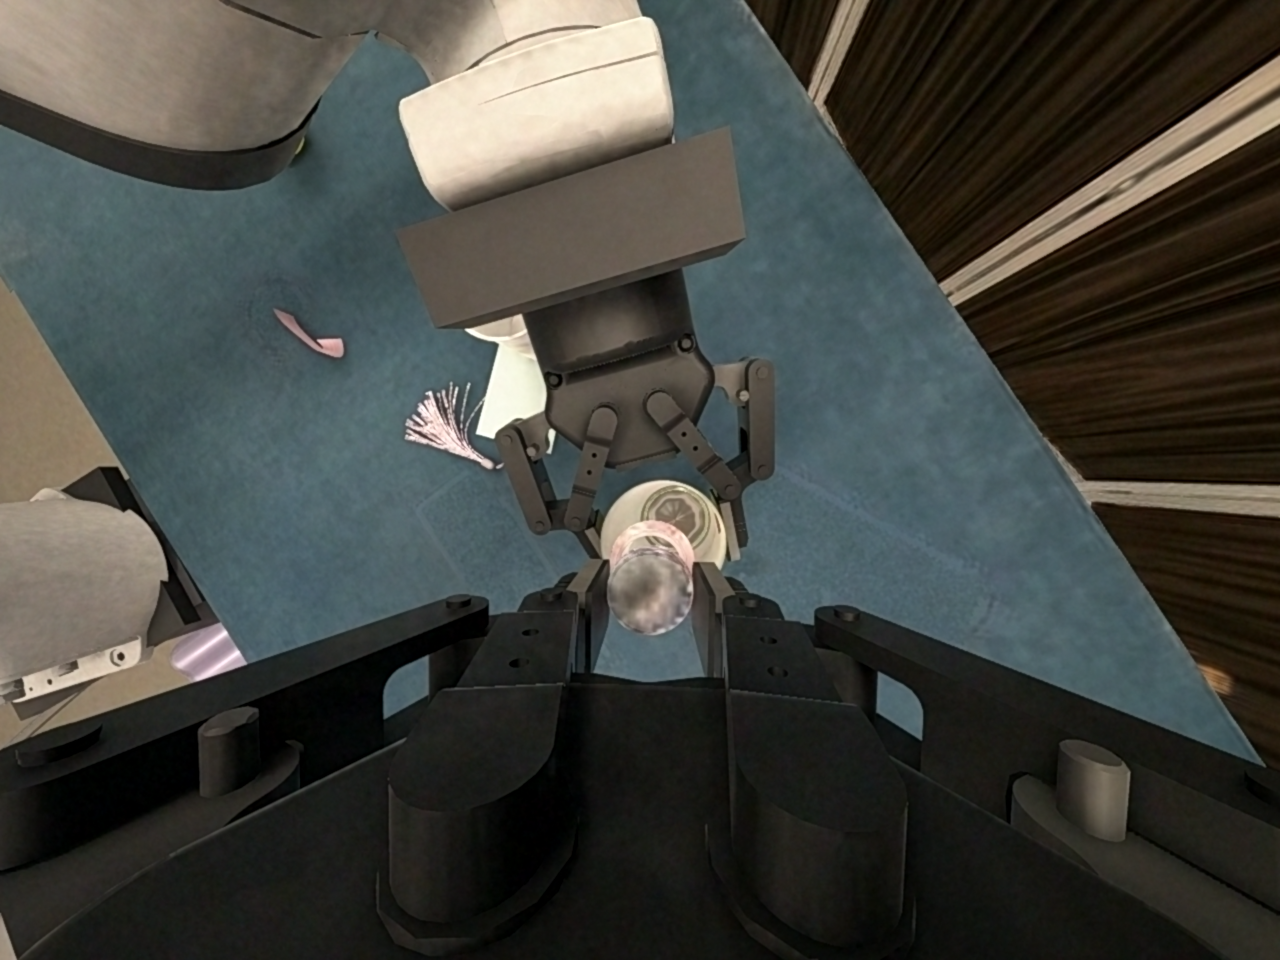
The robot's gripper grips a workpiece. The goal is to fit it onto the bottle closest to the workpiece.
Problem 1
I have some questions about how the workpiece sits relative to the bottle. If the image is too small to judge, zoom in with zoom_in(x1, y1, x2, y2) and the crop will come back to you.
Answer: zoom_in(520, 500, 720, 700)
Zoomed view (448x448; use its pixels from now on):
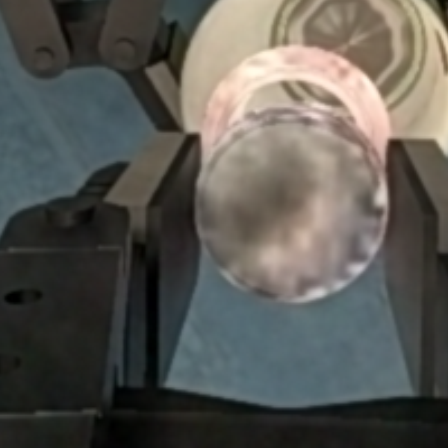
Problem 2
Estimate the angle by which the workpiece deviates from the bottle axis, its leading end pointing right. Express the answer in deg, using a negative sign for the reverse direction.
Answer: -2
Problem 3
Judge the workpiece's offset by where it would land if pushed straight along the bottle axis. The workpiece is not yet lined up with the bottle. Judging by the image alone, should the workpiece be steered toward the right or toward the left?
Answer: Toward the left
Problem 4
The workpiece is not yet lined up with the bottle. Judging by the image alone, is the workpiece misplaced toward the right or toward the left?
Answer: Toward the right
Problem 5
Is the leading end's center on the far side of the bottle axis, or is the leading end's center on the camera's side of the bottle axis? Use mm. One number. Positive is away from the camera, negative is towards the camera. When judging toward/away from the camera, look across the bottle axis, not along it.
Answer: 5.3
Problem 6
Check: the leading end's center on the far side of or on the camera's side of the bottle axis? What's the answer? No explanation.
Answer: Far side
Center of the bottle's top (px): (292, 149)
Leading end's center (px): (293, 193)
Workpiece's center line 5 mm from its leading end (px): (293, 204)
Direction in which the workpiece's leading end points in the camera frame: [0.03, -0.03, 1.00]
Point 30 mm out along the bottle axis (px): (281, 209)
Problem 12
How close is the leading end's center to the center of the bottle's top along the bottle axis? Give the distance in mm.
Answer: Hard to tell when looking along the axis: probably 0 to 8 mm. A look from the side would help.
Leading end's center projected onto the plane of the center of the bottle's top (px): (295, 183)
